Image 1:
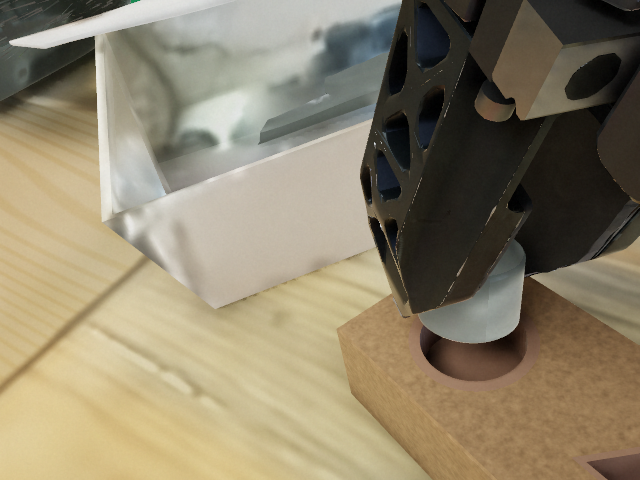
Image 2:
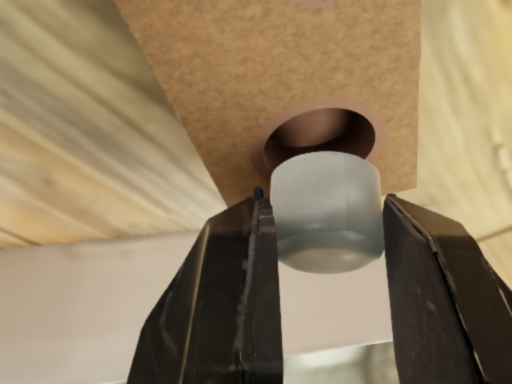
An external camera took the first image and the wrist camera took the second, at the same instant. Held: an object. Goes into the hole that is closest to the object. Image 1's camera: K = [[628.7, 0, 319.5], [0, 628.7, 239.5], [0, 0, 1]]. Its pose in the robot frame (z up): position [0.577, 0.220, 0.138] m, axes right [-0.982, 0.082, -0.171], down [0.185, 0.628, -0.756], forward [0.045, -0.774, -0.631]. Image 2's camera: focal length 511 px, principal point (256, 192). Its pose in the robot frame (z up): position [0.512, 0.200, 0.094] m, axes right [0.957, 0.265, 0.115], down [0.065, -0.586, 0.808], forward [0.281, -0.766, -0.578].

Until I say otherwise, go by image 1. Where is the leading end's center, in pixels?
(467, 313)
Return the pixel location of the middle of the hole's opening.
(472, 338)
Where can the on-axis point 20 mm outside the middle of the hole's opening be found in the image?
(470, 274)
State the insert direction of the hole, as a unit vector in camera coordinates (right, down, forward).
[0.17, 0.76, 0.63]
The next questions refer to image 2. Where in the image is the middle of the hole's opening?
(319, 148)
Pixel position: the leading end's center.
(324, 178)
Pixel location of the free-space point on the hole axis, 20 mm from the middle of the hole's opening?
(339, 230)
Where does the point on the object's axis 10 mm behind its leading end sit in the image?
(325, 223)
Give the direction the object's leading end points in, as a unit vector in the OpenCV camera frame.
[0.05, -0.89, 0.46]
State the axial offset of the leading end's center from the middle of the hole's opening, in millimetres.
6
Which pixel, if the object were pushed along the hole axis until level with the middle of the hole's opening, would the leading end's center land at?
(318, 153)
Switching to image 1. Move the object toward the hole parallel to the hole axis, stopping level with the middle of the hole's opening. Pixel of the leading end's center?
(468, 333)
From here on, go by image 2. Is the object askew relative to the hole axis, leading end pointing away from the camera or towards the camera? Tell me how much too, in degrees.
5.7° towards
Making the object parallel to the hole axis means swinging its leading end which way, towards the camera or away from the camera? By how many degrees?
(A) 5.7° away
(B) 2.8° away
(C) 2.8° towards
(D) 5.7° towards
A
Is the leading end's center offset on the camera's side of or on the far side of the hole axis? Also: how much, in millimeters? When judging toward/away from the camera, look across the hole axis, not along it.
2 mm to the far side
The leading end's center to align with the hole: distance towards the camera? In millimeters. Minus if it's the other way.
2
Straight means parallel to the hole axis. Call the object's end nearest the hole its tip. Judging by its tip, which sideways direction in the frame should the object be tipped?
Left
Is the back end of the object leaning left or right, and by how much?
Left, 11.1°
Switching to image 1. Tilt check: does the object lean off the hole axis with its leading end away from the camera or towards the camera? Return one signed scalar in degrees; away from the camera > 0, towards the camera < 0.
-11.8
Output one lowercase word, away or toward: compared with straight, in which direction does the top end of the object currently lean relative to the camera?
away
